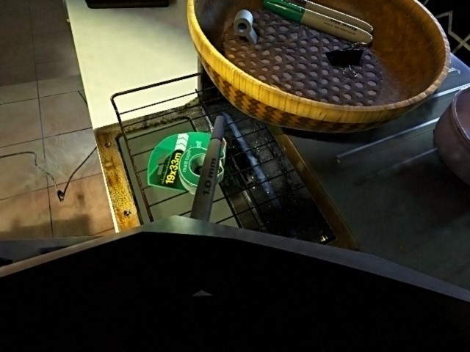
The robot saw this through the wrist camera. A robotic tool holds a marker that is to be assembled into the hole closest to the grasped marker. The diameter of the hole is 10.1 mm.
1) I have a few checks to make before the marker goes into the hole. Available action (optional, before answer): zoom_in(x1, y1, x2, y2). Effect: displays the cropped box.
zoom_in(170, 0, 350, 180)
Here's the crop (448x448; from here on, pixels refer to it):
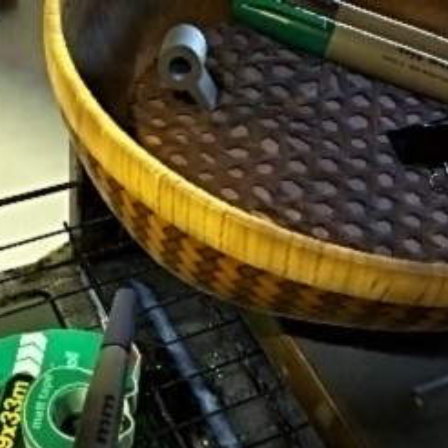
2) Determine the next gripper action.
It's lined up and straight, so slide it straight in.
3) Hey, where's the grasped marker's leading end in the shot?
[127, 295]
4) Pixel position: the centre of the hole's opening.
[179, 68]
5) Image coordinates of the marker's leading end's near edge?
[128, 287]
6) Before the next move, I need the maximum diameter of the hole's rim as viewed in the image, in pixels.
24 px
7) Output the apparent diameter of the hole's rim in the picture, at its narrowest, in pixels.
22 px
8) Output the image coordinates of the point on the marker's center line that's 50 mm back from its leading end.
[100, 423]
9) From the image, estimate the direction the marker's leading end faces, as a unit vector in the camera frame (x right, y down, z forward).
[0.12, -0.85, 0.50]
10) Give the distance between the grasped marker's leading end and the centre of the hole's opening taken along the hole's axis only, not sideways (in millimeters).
132 mm
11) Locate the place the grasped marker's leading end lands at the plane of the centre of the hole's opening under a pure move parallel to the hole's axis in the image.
[180, 69]
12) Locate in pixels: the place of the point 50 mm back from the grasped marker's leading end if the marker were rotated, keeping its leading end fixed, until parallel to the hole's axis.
[96, 423]
